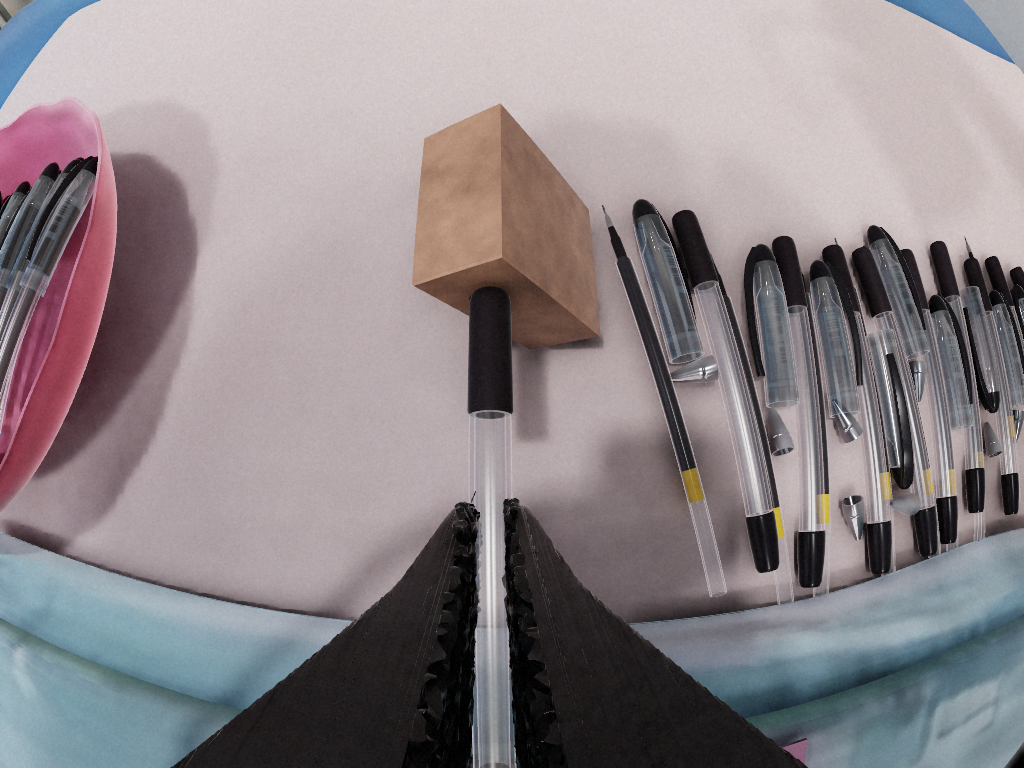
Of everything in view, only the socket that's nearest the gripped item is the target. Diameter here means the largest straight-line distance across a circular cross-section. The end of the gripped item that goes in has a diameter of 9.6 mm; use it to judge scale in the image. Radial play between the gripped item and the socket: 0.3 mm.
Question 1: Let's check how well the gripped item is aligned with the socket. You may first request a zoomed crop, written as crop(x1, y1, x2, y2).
crop(380, 220, 600, 440)
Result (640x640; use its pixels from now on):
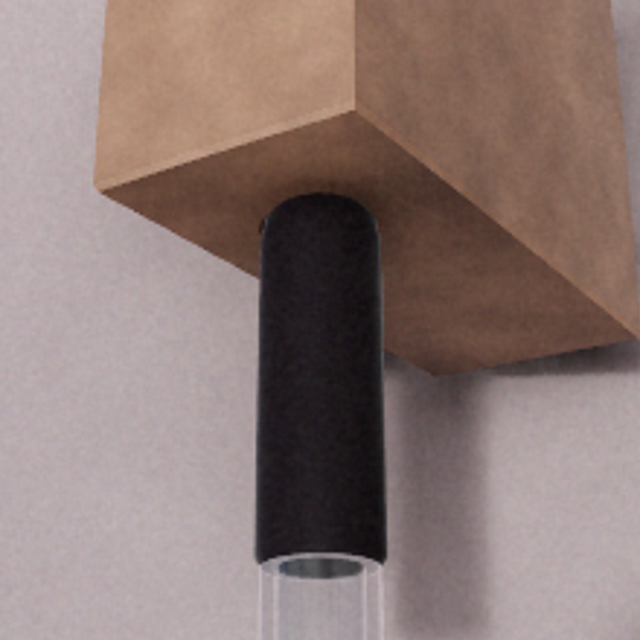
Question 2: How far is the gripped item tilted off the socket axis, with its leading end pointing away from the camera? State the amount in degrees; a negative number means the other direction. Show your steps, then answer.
If it were straight, the gripped item would be seen about 65° from end-on
It's seen about 62° from end-on
Its tail end leans 65 - 62 = 3° nearer to the camera, so its leading end points further from the camera
Answer: 3
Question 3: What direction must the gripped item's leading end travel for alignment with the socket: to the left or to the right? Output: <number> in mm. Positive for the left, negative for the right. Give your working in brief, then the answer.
Leading end at (320, 216), socket at (320, 229)
Gap along the axis ≈ 1.1 mm
Pushed straight in, it lands at (320, 203)
Its miss has a component of 0.1 px to the right
Scale that way ≈ 12.29 px/mm
Offset = 0.1 / 12.29 = 0.0 mm
Answer: 0.0
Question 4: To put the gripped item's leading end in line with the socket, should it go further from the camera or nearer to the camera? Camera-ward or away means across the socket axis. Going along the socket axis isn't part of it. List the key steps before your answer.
Leading end at (320, 216), socket at (320, 229)
Gap along the axis ≈ 1.1 mm
Pushed straight in, it lands at (320, 203)
Its miss has a component of 25.2 px nearer to the camera
Scale that way ≈ 5.12 px/mm
Offset = 25.2 / 5.12 = 4.9 mm
Answer: further
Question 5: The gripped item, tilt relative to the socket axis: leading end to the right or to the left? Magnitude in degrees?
0°
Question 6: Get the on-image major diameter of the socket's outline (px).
123 px
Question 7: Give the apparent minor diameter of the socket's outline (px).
50 px
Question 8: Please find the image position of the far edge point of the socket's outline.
(320, 253)
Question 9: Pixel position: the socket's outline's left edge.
(258, 229)
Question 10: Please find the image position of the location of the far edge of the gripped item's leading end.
(320, 242)
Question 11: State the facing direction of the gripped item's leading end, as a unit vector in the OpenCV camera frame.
[-0.01, -0.95, 0.30]
